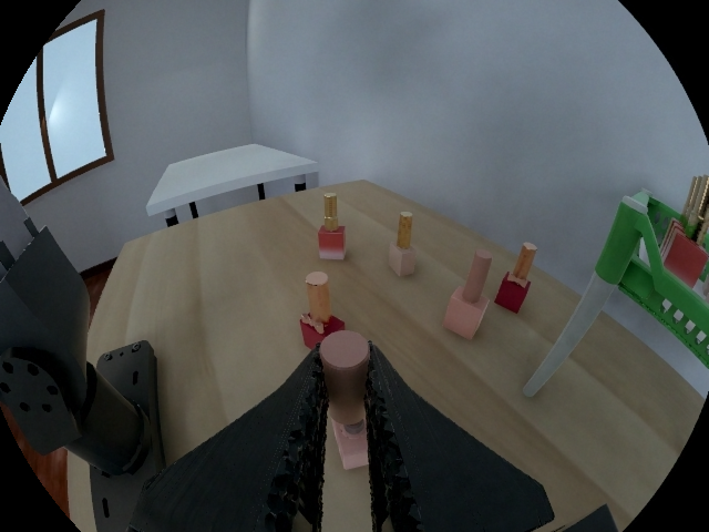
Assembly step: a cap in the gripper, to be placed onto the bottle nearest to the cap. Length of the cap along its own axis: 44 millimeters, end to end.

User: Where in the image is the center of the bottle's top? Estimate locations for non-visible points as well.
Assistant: (353, 420)
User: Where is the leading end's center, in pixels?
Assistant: (347, 406)
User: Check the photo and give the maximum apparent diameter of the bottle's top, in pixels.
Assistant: 20 px
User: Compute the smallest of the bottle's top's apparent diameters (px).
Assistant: 17 px
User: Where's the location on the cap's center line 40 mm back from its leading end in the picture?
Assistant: (344, 355)
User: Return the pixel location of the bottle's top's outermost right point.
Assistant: (363, 419)
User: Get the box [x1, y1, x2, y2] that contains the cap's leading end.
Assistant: [327, 389, 367, 424]
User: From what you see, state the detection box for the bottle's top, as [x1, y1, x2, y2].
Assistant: [344, 411, 363, 428]
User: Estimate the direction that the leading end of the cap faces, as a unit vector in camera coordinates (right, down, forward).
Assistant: [0.00, 0.82, 0.58]
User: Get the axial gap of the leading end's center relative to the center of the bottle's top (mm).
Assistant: 27 mm
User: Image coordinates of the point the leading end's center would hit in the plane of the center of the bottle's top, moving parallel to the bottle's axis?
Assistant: (349, 427)
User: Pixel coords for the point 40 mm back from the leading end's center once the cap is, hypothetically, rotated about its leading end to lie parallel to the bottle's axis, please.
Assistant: (344, 353)
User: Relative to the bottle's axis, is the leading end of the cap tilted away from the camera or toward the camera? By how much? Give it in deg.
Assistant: Away, 1°
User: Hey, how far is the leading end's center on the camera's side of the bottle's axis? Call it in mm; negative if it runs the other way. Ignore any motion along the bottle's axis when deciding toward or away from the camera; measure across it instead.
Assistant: 4
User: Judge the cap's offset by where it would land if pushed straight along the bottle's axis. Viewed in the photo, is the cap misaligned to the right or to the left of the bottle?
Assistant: Left
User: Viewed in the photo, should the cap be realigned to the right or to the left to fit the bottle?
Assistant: Right
